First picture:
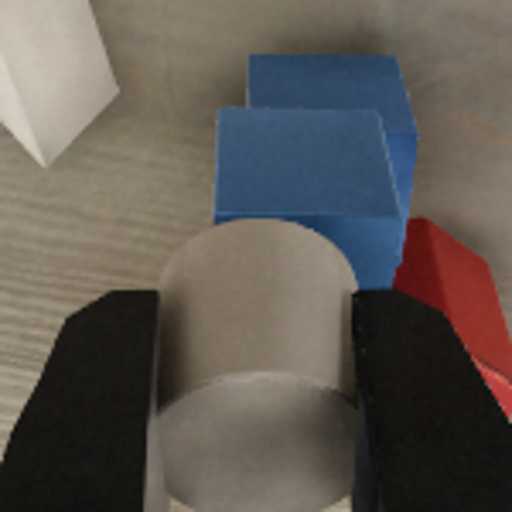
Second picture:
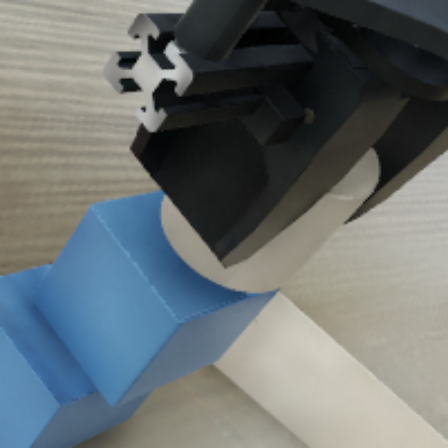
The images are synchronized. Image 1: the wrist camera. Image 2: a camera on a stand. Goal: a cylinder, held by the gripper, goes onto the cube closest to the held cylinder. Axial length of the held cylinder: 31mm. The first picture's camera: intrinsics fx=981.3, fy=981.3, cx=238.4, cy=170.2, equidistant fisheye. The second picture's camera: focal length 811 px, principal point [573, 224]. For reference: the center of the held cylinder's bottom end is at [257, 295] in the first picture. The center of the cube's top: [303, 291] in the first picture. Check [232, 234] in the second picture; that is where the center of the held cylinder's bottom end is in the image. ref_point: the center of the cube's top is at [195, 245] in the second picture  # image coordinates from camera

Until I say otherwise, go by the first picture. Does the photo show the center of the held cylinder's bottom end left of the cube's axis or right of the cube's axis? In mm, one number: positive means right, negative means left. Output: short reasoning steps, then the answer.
Leading end at [257, 295], cube at [303, 291]
Gap along the axis ≈ 2.6 mm
Pushed straight on, it lands at [257, 284]
Its miss has a component of 45.1 px left
Scale that way ≈ 6.73 px/mm
Offset = 45.1 / 6.73 = 6.7 mm
Final answer: -6.7
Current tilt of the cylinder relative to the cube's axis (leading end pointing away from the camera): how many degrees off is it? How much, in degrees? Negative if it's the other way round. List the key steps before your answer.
If it were straight, the cylinder would be seen about 42° from end-on
It's seen about 41° from end-on
Its back end leans 42 - 41 = 1° toward the camera, so its leading end points away from the camera
Final answer: 1
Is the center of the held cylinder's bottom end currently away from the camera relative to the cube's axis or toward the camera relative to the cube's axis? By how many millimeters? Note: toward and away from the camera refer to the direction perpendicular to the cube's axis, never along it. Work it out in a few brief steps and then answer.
The first picture: leading end at [257, 295], cube at [303, 291]
The second picture: leading end at [232, 234], cube at [195, 245]
Let g be the gap along the axis, d the offset away from the first picture's camera, and s the offset to the right in the first picture
s ≈ -6.7 mm
In the first picture it looks 0.1 mm out along the axis: 0.67 g + 0.74 d + 0.03 s = 0.1
In the second picture it looks 4.5 mm across the axis (right is positive): -0.92 d - 0.4 s = 4.5
Solving: g = 2.6 mm, d = -2.0 mm
Final answer: toward, 2.0 mm
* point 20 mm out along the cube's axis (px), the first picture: [310, 390]
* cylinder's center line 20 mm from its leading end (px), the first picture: [259, 394]
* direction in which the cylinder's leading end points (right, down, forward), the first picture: [0.00, -0.55, 0.84]
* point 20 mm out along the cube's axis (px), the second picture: [245, 179]
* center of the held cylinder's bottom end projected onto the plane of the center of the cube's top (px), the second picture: [226, 242]
